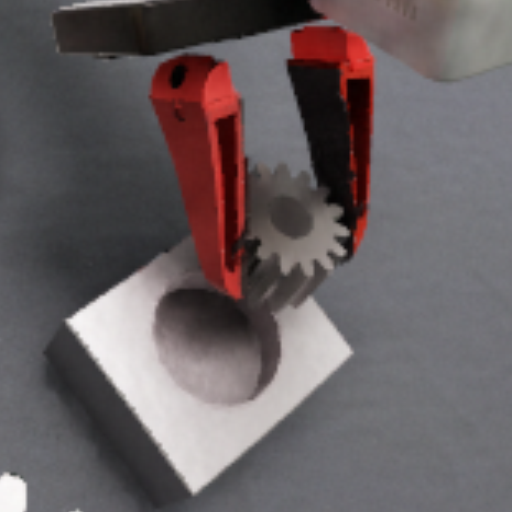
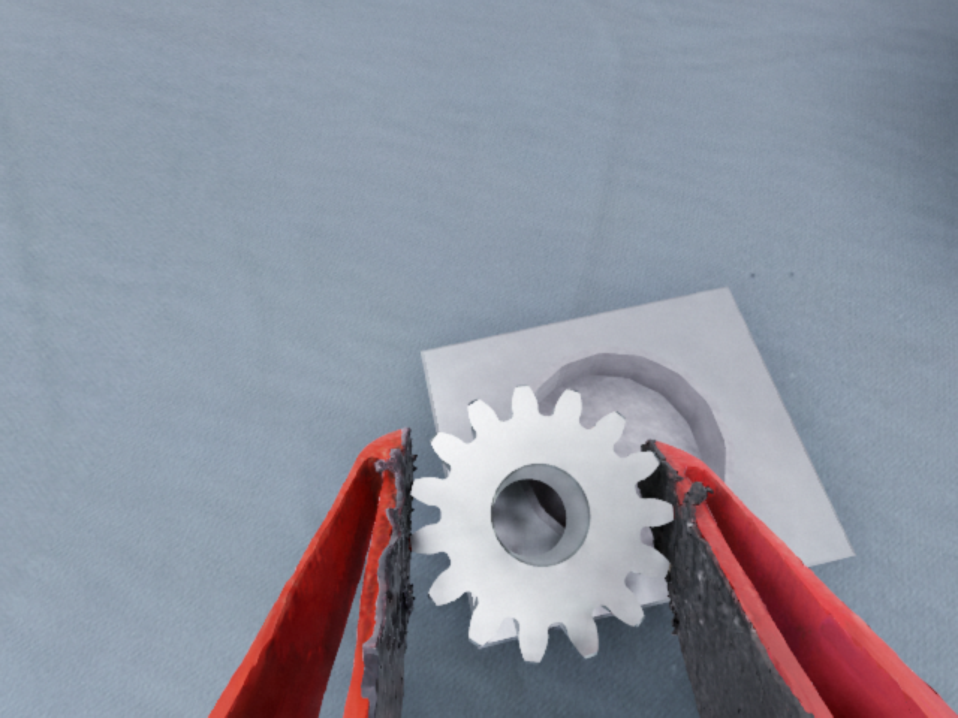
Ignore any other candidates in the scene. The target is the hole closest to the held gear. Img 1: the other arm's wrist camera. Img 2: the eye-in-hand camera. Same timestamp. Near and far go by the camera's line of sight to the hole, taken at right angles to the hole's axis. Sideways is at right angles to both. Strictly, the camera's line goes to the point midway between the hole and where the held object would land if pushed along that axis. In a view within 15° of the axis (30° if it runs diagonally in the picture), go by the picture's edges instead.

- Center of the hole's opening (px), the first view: [219, 336]
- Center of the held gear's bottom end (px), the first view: [260, 257]
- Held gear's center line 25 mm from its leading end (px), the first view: [290, 217]
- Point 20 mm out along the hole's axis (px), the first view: [245, 315]
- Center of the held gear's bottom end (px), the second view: [528, 516]
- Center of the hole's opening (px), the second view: [622, 445]
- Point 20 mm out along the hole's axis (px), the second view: [644, 420]
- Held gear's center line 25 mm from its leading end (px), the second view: [540, 513]
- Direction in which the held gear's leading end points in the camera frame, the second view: [0.02, 0.30, 0.95]
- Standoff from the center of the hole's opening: 10.2 mm
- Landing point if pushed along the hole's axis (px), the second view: [526, 522]
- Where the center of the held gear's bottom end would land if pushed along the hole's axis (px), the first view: [247, 269]

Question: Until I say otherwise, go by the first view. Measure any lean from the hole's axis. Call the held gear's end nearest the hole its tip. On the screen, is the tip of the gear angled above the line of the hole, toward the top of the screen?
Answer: No

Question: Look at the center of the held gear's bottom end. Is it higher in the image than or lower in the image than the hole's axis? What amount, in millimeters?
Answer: Higher, 10.3 mm

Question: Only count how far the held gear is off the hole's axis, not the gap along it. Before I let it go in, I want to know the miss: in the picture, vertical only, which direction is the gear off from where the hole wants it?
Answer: Up

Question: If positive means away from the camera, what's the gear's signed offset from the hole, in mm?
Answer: +26.6 mm

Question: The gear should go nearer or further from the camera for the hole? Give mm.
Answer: Nearer, 26.6 mm.

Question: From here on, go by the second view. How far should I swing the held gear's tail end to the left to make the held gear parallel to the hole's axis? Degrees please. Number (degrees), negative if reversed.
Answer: 1
